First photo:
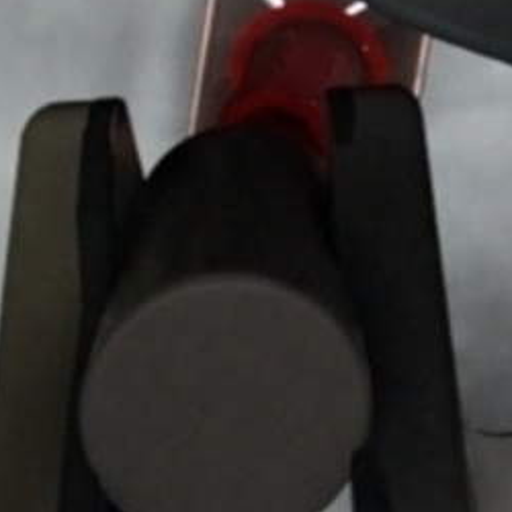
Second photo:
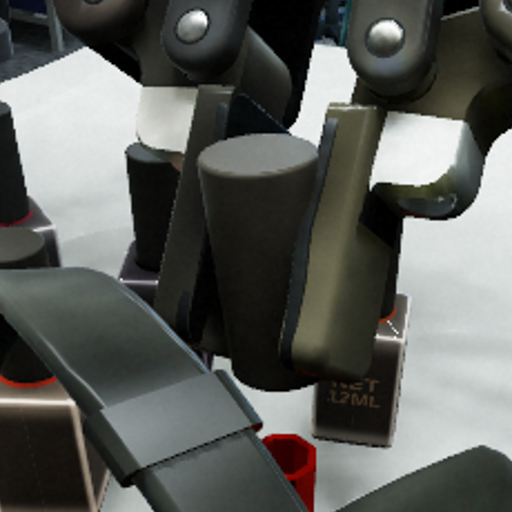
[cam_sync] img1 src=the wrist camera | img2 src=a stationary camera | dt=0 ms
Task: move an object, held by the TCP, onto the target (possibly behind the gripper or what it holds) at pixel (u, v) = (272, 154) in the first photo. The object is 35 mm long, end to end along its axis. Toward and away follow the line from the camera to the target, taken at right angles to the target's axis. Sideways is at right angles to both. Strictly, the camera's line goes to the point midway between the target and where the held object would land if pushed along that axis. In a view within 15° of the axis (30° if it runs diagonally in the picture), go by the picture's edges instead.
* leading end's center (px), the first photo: (239, 224)
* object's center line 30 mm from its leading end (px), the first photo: (229, 380)
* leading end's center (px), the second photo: (284, 363)
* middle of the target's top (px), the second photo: (282, 456)
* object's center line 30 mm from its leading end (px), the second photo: (262, 186)
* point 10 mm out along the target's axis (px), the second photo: (283, 413)
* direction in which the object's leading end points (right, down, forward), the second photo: [0.03, 0.81, 0.59]
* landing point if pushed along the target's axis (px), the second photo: (282, 456)
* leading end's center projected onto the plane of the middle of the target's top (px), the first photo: (272, 154)
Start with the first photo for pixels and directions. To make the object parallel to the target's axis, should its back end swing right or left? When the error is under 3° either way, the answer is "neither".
left
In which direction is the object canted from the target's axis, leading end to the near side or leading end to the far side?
far side
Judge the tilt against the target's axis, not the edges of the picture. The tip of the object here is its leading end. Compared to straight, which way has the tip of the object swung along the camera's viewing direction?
Away from the camera
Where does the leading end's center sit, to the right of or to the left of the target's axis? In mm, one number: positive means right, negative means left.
0
